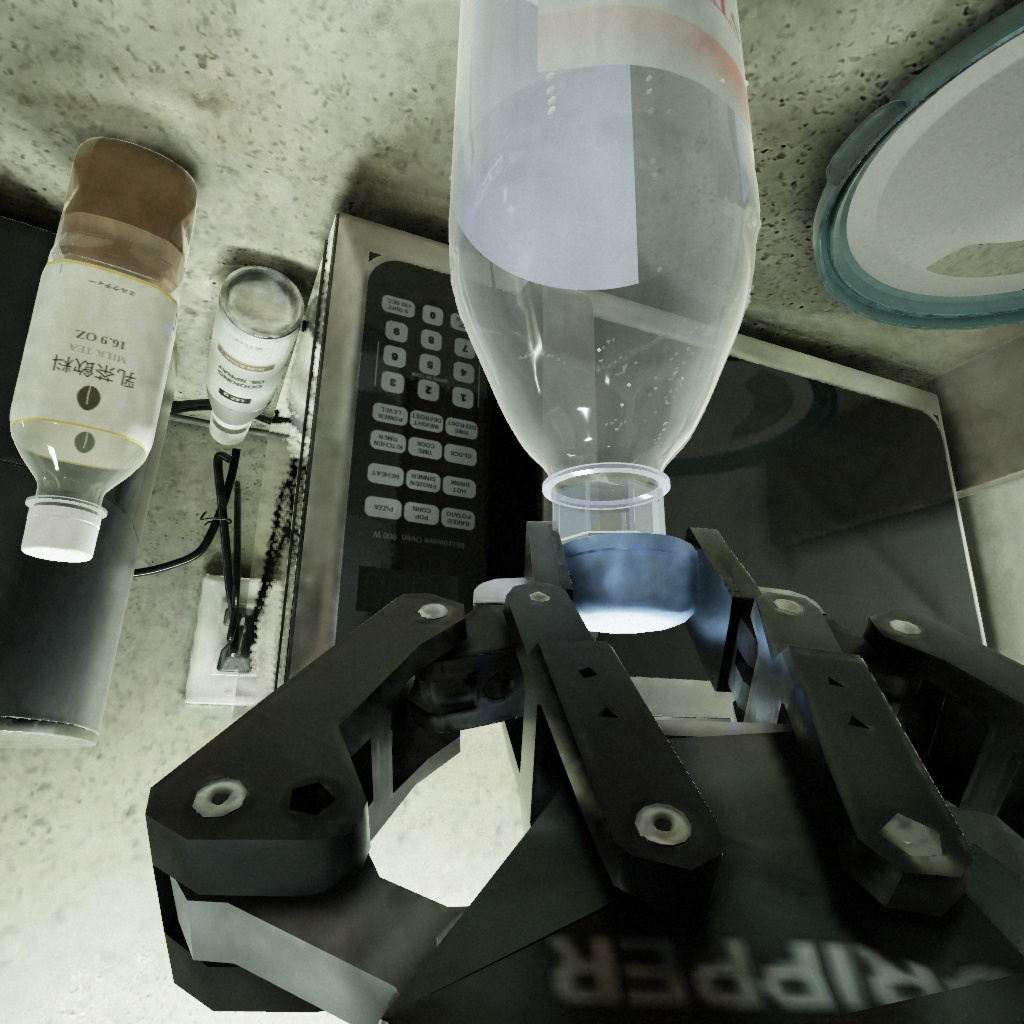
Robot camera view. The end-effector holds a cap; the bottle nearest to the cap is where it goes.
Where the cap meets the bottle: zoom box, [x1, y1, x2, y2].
[510, 470, 750, 710]
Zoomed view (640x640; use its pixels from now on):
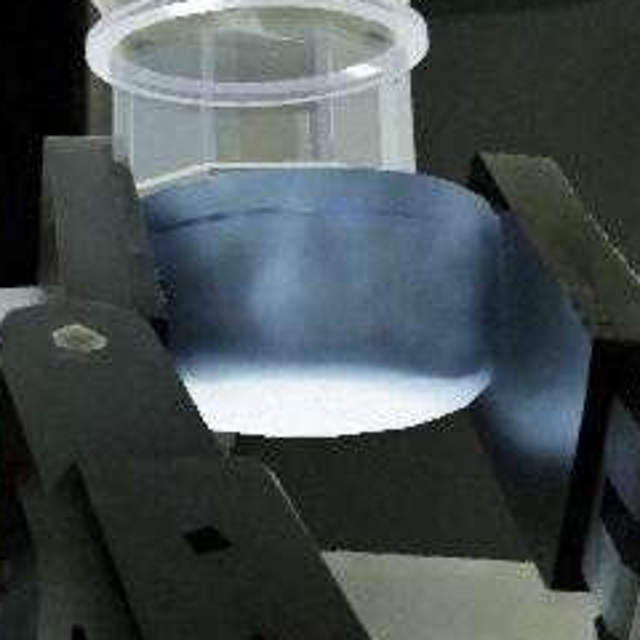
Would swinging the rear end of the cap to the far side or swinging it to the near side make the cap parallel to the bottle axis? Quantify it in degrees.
3.0° to the far side
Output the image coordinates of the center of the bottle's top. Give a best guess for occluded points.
(262, 205)
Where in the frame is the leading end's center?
(301, 222)
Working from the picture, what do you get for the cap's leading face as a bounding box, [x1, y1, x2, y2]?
[114, 161, 493, 274]
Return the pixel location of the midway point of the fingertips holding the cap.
(283, 246)
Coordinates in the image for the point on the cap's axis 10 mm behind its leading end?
(305, 335)
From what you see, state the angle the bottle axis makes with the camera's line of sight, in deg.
74.9
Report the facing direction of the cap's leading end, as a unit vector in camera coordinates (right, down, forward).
[0.02, -0.93, 0.36]
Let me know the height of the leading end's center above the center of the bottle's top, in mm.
1.6
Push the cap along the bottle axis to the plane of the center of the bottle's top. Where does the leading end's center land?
(300, 205)
